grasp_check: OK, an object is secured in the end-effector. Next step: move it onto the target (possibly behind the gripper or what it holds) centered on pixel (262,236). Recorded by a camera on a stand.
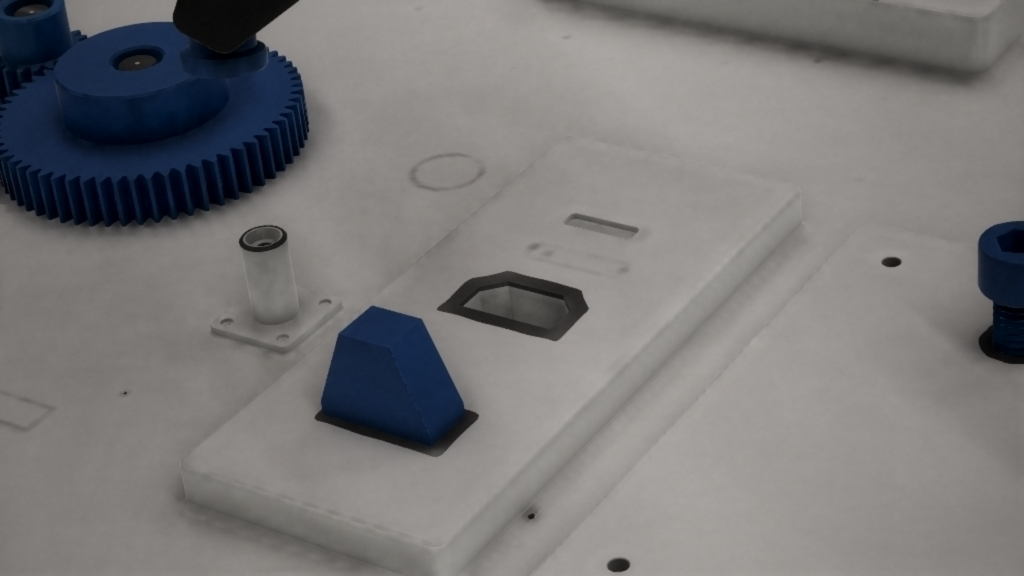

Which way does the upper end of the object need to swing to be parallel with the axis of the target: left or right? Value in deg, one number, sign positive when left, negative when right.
+6

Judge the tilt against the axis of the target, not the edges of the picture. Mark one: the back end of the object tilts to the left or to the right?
right

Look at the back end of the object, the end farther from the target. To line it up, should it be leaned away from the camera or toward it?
Toward it

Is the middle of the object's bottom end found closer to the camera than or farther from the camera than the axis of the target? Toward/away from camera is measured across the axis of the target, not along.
farther
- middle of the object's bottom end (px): [224, 67]
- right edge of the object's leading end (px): [268, 64]
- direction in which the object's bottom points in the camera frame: [0.03, 0.93, 0.36]
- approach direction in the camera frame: [0.10, 0.85, 0.52]
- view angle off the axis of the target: 61°
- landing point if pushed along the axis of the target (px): [252, 216]
